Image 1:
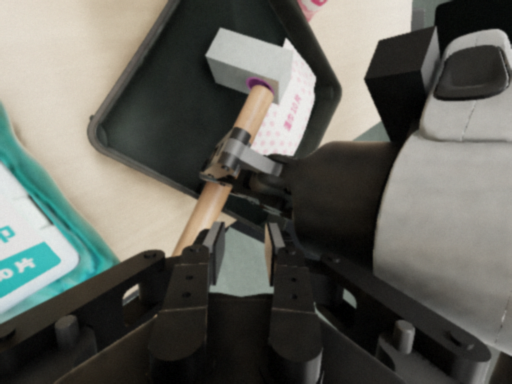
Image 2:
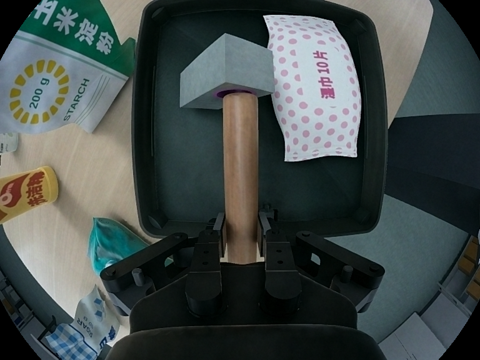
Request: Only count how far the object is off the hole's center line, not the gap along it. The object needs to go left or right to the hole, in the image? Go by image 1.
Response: Left
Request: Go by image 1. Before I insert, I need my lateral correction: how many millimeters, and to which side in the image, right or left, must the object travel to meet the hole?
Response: 5.1 mm, left
